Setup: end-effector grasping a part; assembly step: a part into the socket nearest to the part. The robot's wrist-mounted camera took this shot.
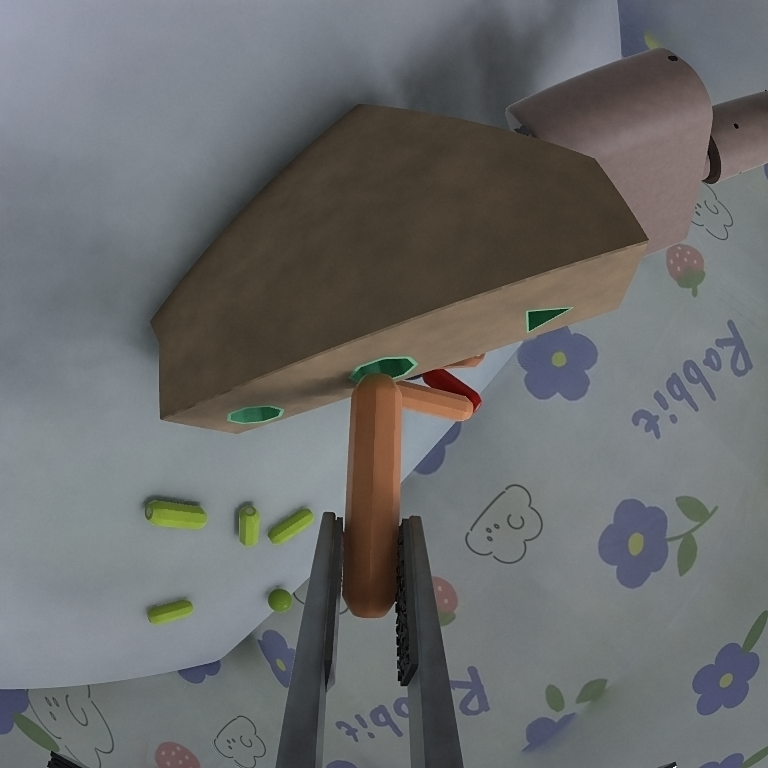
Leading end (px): x=377, y=378
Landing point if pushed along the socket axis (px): x=376, y=374
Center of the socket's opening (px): x=383, y=371

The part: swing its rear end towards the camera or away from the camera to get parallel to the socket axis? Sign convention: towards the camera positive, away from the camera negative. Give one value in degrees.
-3.2

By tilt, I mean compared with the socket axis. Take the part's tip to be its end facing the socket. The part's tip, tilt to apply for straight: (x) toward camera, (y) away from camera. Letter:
x
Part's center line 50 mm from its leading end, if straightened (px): x=407, y=513
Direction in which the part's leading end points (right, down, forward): [0.03, -0.94, 0.35]
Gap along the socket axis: 1.6 mm
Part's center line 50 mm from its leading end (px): x=372, y=516

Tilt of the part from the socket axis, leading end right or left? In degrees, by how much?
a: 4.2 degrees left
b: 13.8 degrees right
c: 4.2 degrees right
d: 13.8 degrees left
b

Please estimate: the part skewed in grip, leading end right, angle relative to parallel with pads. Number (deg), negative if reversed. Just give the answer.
-0.3
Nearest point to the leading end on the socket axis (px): x=384, y=375
